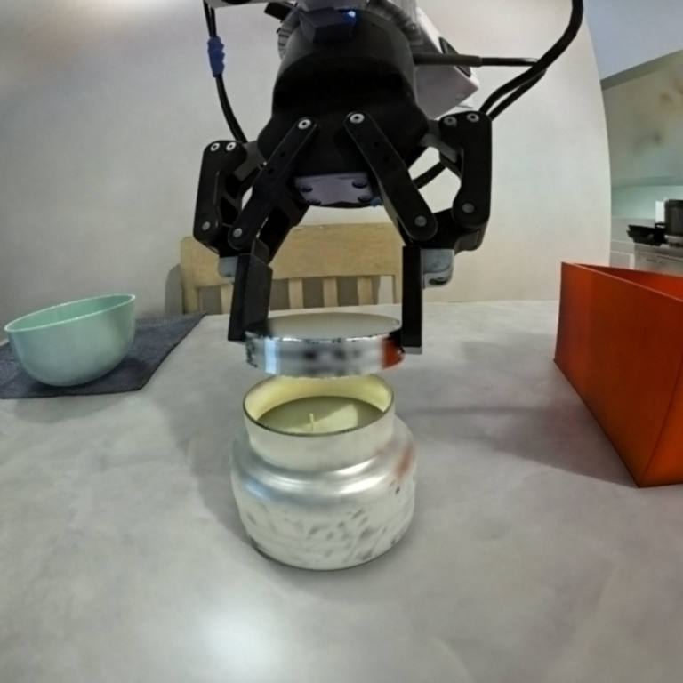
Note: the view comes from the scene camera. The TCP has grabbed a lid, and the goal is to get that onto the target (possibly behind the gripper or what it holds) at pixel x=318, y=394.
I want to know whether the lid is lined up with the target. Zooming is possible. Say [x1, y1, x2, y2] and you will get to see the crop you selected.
[110, 200, 430, 520]
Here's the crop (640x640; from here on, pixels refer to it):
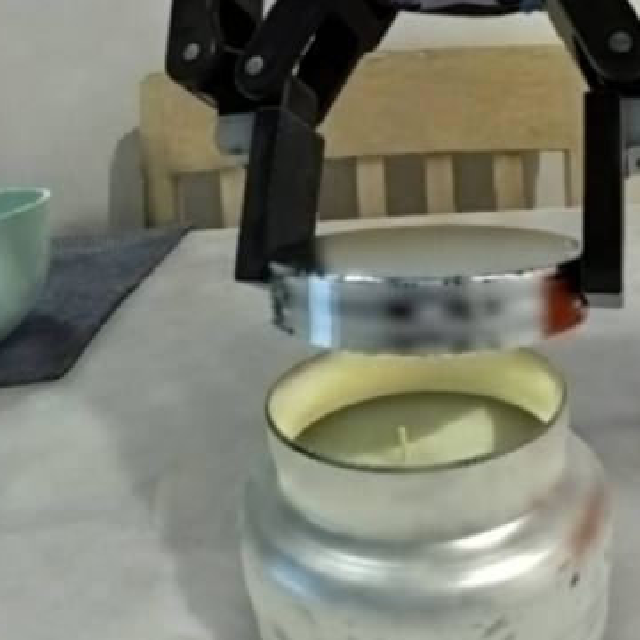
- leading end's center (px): (430, 308)
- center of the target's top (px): (415, 388)
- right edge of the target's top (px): (566, 378)
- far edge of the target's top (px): (413, 333)
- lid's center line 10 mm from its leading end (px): (428, 259)
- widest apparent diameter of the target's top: 305 px
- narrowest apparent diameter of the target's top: 136 px
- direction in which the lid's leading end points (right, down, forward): [0.02, 0.98, 0.21]
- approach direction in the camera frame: [0.04, 0.95, 0.30]
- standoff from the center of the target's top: 12.8 mm
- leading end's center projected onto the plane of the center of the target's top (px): (433, 366)
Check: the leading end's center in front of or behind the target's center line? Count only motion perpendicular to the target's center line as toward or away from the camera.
behind
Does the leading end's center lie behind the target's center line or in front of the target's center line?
behind
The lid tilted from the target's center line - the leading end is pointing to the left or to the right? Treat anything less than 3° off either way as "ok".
ok
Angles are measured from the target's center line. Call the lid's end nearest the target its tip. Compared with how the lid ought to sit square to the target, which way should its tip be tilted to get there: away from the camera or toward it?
Away from the camera
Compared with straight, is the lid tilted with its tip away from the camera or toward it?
It's tilted with its tip toward the camera.
